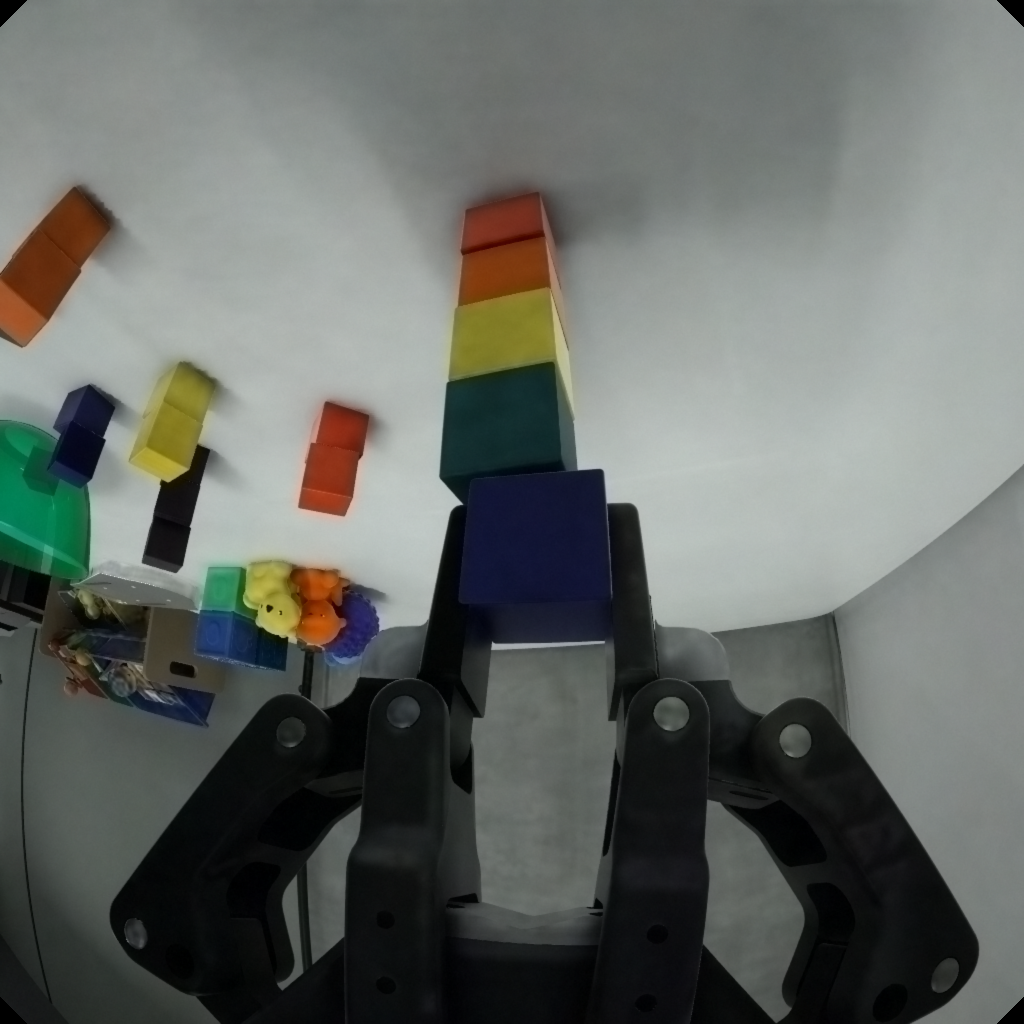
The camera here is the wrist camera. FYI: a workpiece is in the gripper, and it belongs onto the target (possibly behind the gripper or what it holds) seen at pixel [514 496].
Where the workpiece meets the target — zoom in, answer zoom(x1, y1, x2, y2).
zoom(340, 410, 710, 780)
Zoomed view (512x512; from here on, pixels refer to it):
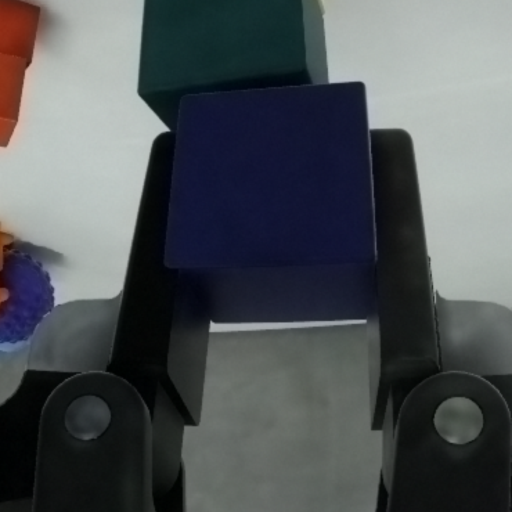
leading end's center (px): (284, 134)
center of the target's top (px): (241, 120)
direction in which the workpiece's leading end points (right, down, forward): [0.04, -0.85, 0.52]
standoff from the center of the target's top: 4 mm
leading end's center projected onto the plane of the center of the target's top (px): (283, 110)
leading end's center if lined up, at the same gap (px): (242, 143)

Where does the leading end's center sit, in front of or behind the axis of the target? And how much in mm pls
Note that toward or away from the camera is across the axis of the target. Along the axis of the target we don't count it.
3 mm in front

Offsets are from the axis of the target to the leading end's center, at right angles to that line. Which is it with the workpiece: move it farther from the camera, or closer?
Move it farther from the camera, 3 mm.

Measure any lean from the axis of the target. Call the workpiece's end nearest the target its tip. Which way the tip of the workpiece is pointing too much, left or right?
It points too much to the right.

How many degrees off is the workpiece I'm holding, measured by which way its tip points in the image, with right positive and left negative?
3°

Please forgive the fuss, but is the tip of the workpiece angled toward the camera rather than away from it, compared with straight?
No

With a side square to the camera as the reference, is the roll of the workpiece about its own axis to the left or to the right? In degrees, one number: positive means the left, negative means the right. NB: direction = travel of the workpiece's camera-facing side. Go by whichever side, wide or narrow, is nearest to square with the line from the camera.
+9

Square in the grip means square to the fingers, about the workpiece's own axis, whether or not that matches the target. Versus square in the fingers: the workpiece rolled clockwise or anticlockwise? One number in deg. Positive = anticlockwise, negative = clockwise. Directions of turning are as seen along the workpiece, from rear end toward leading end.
+5

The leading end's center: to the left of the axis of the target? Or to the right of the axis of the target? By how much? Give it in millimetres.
6 mm right

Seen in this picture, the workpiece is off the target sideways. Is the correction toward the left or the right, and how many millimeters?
Toward the left, 6 mm

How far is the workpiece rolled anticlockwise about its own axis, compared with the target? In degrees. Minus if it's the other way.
-4

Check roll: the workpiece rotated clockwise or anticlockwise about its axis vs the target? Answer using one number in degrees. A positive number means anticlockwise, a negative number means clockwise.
-4
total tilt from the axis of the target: 8°
